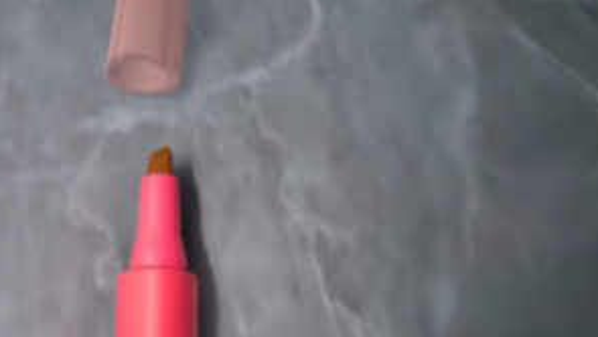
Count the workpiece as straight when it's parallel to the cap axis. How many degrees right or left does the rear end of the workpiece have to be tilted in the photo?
6° left.
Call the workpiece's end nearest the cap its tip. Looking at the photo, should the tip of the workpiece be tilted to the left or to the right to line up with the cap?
To the right.
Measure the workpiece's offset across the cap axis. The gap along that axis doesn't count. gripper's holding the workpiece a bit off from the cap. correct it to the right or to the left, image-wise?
to the left
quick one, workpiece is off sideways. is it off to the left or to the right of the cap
to the right
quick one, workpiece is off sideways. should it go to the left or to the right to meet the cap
to the left
